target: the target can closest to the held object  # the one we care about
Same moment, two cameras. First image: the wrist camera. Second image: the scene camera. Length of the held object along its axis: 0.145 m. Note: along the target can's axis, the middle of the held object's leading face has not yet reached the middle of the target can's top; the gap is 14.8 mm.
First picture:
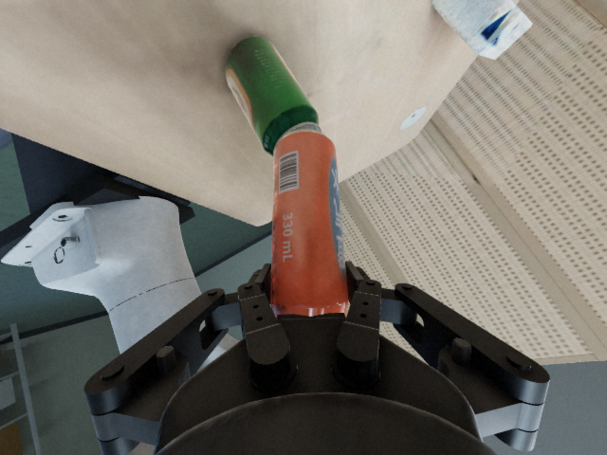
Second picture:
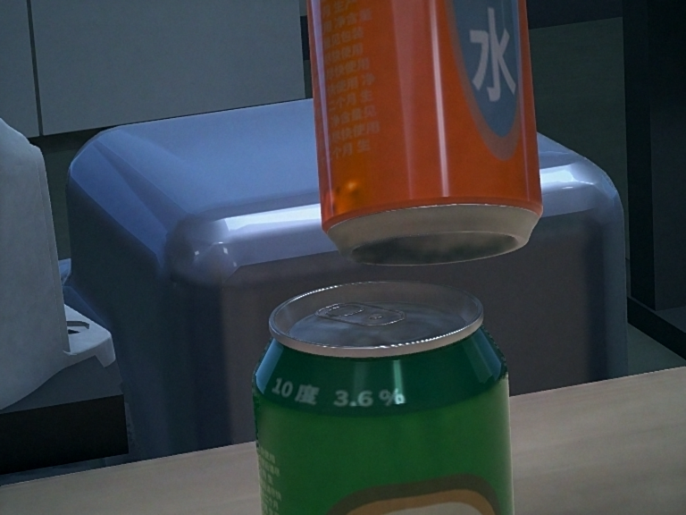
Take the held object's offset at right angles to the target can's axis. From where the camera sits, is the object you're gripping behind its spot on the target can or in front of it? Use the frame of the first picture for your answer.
In front
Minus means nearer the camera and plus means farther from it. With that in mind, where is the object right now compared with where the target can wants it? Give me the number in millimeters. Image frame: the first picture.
-15.8 mm
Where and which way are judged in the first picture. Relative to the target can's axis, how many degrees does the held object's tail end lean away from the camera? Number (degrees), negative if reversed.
-13
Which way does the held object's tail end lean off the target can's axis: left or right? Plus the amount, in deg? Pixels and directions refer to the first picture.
24 deg left
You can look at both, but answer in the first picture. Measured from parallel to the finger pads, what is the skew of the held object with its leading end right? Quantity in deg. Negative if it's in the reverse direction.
0
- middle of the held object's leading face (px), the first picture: [304, 148]
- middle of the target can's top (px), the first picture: [298, 146]
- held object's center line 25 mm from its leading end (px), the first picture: [305, 171]
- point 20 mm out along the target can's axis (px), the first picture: [307, 161]
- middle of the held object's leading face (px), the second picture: [434, 248]
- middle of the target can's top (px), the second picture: [375, 312]
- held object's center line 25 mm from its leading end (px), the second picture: [427, 153]
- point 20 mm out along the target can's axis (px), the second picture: [371, 237]
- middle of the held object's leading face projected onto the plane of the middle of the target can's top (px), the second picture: [437, 304]
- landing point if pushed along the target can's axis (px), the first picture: [297, 136]
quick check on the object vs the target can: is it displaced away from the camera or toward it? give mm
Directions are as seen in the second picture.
away from the camera, 3.9 mm
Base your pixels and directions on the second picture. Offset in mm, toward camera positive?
-3.9 mm
